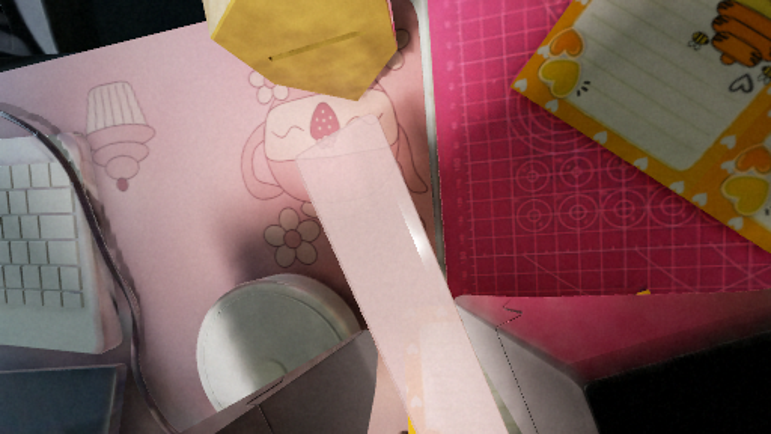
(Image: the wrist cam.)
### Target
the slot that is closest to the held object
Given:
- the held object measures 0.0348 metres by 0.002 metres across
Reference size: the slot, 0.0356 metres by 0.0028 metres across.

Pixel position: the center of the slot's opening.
[315, 45]
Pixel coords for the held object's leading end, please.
[329, 136]
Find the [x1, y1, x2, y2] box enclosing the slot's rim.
[268, 31, 365, 60]
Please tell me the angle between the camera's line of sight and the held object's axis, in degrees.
74°
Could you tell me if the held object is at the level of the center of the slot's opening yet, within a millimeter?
No
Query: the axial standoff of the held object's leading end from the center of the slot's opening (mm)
32.5 mm
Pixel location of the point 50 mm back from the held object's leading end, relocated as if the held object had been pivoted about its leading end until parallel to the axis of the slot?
[355, 282]
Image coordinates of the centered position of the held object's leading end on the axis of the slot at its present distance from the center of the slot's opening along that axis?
[332, 140]
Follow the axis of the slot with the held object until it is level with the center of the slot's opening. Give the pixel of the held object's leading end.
[312, 34]
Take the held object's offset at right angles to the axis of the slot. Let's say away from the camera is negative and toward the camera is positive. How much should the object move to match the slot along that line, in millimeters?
-5.6 mm
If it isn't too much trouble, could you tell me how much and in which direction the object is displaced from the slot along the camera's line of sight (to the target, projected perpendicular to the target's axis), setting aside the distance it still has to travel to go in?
5.6 mm toward the camera
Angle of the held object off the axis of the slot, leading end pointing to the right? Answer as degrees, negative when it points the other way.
-14
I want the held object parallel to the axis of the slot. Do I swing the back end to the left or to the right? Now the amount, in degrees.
Left, 14°
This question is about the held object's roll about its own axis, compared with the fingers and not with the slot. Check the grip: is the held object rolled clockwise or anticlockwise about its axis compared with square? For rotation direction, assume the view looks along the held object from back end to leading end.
Anticlockwise
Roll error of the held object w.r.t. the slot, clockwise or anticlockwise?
Anticlockwise
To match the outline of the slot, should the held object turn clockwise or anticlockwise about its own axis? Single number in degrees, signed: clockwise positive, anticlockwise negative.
12
